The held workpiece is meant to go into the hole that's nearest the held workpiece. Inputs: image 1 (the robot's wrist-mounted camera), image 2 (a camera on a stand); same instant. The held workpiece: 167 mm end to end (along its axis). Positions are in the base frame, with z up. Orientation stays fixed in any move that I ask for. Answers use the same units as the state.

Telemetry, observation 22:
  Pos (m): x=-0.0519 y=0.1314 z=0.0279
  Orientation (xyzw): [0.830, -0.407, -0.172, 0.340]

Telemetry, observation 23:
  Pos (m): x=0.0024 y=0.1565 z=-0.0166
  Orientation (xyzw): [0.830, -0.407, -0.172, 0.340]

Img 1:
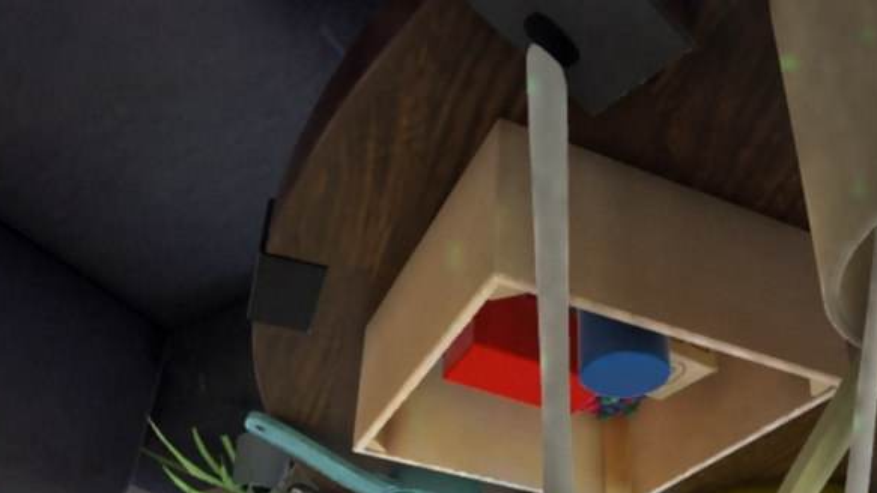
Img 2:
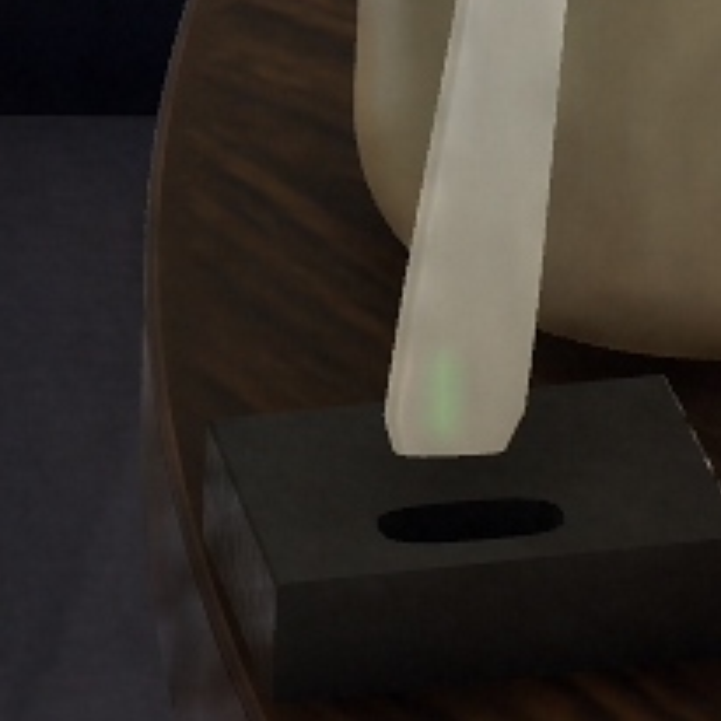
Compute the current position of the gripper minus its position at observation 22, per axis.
x=0.0543 y=0.0251 z=-0.0445

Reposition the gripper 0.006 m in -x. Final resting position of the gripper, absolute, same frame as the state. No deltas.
x=-0.0036 y=0.1565 z=-0.0166

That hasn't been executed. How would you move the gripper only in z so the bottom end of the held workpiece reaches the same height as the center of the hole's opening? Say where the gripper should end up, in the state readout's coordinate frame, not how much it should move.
x=0.0024 y=0.1565 z=-0.0257
